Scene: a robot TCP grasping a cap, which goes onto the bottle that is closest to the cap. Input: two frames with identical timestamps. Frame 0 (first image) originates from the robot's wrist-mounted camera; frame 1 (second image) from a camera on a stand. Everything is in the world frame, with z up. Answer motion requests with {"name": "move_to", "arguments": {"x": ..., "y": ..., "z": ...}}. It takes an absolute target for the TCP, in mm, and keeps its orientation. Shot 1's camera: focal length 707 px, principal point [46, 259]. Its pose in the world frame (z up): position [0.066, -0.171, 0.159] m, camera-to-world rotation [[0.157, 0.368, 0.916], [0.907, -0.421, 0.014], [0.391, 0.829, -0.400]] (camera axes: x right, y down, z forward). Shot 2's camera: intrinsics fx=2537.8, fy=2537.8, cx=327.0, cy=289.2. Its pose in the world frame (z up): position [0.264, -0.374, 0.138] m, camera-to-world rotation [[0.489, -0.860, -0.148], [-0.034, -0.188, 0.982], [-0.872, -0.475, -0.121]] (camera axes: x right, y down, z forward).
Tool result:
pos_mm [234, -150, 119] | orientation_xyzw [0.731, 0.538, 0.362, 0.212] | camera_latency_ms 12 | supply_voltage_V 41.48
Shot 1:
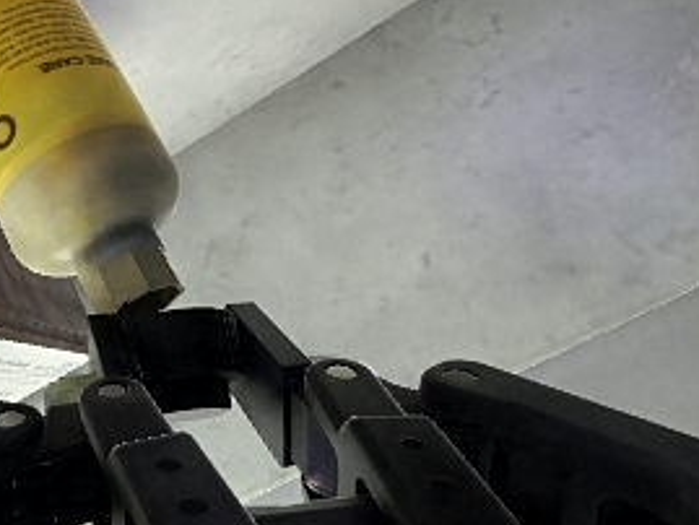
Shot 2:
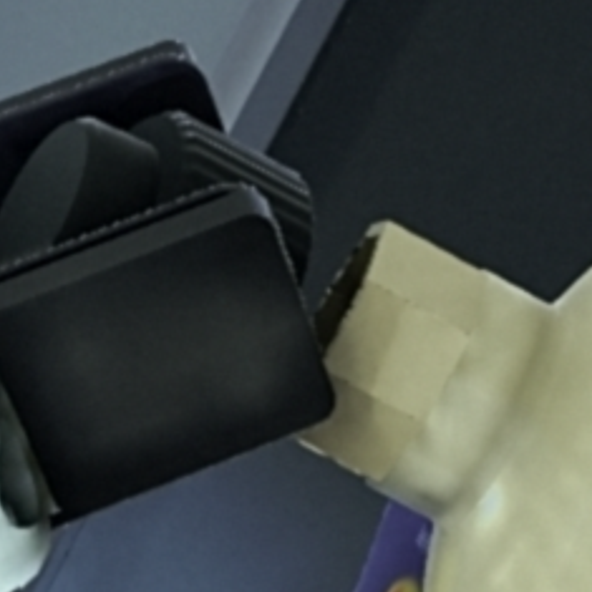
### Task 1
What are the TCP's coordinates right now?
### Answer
[234, -150, 119]
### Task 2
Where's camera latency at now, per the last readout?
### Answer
12 ms
